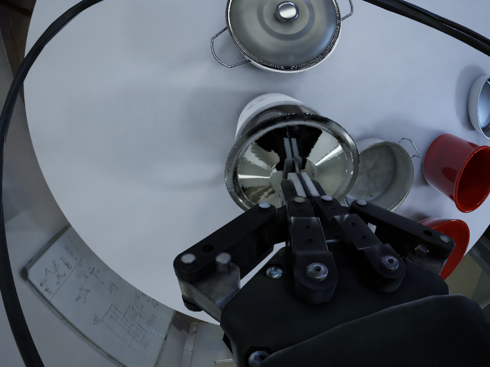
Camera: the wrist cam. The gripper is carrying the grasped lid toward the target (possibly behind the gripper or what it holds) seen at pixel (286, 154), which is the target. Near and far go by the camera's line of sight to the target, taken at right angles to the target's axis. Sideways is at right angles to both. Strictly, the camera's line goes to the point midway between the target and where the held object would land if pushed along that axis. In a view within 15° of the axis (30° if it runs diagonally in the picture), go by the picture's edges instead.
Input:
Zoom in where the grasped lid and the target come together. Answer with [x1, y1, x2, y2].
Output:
[150, 40, 360, 250]
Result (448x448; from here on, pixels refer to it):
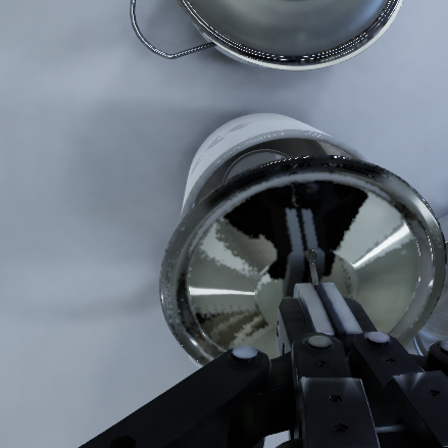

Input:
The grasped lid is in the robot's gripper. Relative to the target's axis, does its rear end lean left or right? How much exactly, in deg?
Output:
left, 7°

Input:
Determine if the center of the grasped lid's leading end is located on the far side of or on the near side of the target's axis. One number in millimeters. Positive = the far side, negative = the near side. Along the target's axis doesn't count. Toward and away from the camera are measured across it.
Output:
+11.8

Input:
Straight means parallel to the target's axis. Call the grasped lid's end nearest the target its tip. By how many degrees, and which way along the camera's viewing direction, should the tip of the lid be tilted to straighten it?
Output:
14° away from the camera

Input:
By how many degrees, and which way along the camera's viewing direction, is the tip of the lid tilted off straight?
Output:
14° toward the camera

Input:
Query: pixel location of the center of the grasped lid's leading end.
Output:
(306, 287)

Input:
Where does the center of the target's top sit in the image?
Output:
(292, 244)

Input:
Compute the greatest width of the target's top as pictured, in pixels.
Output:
225 px

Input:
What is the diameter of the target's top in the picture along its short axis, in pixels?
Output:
213 px

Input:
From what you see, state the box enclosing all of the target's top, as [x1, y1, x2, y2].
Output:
[178, 129, 400, 345]

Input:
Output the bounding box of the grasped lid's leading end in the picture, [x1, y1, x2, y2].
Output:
[181, 173, 424, 372]

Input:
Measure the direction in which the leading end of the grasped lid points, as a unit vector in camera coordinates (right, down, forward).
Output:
[0.00, -0.64, 0.77]

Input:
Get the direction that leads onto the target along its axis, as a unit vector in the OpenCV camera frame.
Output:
[0.01, -0.41, 0.91]

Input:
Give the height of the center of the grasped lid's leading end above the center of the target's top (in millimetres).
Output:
11.7 mm

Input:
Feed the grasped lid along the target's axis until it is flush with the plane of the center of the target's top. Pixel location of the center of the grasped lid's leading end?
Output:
(300, 275)
